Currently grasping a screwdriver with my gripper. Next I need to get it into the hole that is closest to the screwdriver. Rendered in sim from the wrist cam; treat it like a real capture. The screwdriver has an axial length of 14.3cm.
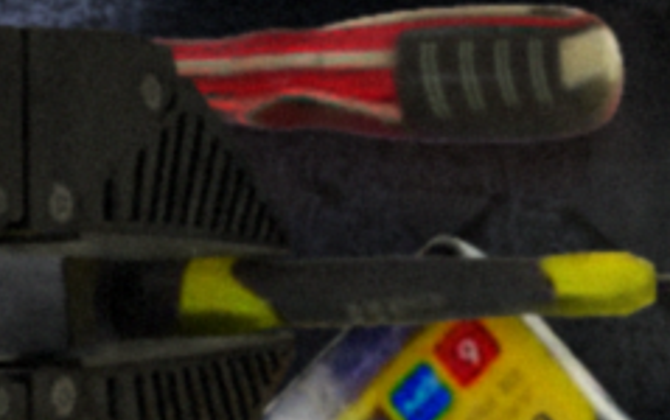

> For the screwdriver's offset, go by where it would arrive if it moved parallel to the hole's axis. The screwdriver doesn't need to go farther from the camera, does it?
No, it doesn't.
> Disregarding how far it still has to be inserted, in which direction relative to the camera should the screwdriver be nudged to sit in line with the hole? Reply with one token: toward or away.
toward
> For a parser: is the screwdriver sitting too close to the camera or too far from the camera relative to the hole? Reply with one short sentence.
It is too far from the camera.
